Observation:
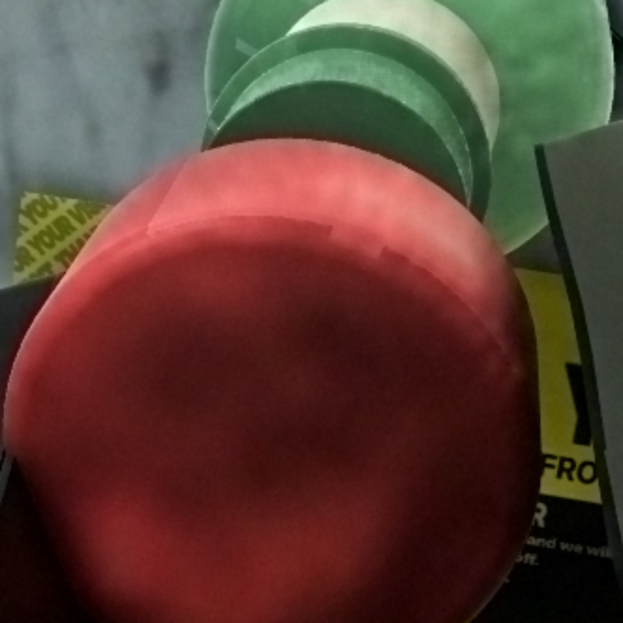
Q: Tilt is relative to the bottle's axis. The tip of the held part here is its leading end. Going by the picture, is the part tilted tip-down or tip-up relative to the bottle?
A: tip-up
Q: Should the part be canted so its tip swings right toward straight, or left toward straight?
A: Left
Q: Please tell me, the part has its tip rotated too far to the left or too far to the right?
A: Too far to the right.
